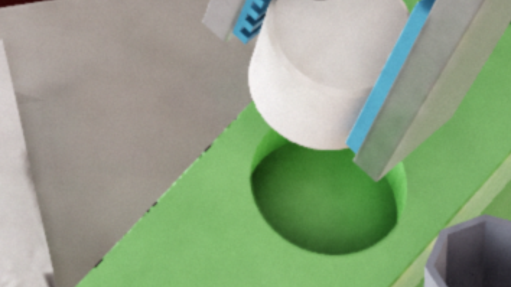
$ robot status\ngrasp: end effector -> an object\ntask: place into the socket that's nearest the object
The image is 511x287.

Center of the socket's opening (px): (328, 182)
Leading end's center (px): (320, 84)
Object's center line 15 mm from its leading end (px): (334, 47)
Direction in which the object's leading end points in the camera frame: [-0.17, 0.40, 0.90]
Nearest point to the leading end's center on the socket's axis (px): (348, 113)
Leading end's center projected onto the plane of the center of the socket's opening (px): (302, 153)
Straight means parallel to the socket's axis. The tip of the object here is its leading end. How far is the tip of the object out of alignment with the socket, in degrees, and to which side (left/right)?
2.8 degrees, left
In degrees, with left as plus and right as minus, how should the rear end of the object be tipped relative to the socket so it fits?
+2.8°
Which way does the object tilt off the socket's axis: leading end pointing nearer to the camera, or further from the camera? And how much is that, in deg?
1.8° nearer
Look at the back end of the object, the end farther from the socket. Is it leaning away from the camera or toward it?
Away
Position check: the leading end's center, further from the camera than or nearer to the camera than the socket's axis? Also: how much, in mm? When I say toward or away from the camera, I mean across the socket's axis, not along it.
4.3 mm further
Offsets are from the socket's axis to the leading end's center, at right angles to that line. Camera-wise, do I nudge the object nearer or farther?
nearer
